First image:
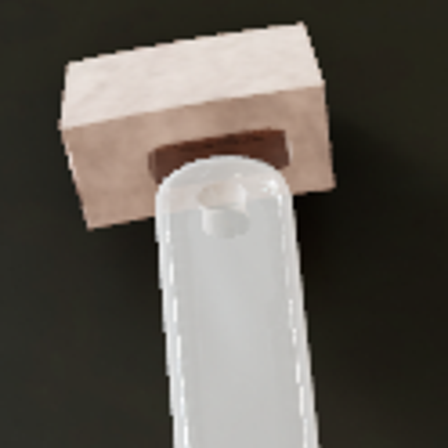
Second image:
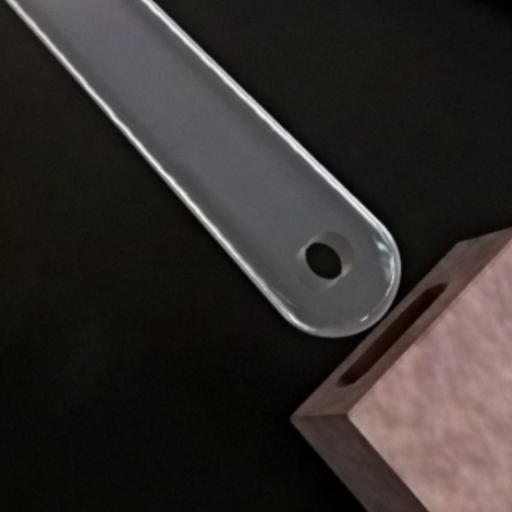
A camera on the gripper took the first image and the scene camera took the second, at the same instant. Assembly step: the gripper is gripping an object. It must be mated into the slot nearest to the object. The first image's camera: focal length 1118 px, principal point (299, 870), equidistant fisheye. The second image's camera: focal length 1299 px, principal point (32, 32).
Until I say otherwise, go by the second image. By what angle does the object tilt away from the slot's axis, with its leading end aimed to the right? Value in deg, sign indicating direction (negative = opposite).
+3
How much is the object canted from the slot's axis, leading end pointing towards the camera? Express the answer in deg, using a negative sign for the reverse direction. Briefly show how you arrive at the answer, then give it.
If it were straight, the object would be seen about 77° from end-on
It's seen about 87° from end-on
Its tail end leans 87 - 77 = 10° further from the camera, so its leading end points nearer to the camera
So: +10
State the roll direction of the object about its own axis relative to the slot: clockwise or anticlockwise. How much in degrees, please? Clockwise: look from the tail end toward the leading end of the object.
clockwise, 3°
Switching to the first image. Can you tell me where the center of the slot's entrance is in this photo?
(219, 158)
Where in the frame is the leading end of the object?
(219, 166)
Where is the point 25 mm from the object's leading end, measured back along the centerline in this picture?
(230, 263)
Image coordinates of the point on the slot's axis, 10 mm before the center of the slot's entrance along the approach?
(223, 185)
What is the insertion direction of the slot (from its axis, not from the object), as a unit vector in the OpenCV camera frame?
[-0.11, -0.89, 0.43]
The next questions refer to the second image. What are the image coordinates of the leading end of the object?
(380, 318)
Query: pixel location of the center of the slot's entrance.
(391, 334)
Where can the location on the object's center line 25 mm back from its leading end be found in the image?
(265, 200)
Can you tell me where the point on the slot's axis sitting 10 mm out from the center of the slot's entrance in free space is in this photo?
(348, 284)
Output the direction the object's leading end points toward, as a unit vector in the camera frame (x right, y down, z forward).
[0.66, 0.70, -0.28]
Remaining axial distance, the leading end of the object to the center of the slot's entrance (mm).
2.9 mm
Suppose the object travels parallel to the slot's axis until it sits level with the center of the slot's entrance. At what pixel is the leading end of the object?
(392, 333)
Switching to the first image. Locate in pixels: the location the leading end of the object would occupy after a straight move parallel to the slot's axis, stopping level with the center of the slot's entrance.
(218, 158)
